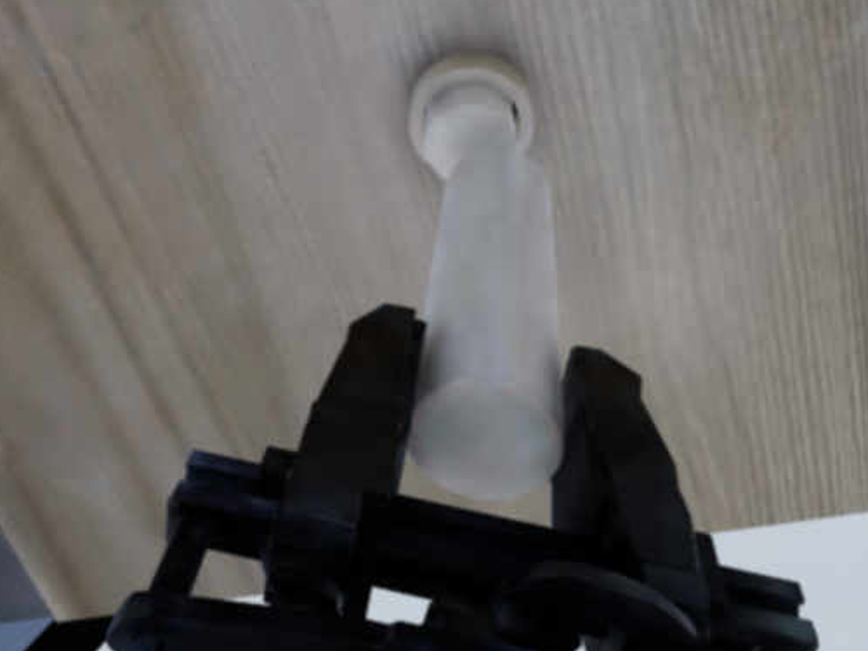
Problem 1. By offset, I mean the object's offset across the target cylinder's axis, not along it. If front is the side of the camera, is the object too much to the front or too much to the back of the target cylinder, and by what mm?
Too much to the back, 2.9 mm.

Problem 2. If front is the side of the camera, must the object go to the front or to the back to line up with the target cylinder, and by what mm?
To the front, 2.9 mm.

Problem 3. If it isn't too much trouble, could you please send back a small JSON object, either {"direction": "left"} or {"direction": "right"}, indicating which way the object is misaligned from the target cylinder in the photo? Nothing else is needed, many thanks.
{"direction": "right"}

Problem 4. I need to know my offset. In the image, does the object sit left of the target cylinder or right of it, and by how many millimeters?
Right of it, 7.3 mm

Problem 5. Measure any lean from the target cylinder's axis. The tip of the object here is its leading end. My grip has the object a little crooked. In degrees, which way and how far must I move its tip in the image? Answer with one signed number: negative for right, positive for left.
4°
